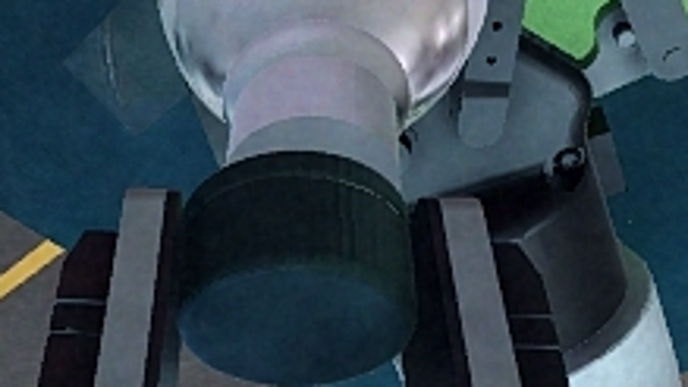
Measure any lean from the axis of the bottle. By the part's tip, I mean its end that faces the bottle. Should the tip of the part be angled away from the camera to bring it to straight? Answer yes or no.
yes

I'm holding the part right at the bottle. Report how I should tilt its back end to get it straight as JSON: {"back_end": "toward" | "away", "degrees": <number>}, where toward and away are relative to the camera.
{"back_end": "toward", "degrees": 3}

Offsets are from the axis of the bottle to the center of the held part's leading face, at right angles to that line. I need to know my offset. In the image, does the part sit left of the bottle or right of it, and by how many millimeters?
Left of it, 2.3 mm

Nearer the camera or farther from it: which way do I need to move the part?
Farther from it.

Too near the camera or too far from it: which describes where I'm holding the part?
Too near the camera.

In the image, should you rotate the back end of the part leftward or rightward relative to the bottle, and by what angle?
Leftward, 4°

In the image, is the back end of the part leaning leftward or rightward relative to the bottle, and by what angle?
Rightward, 4°
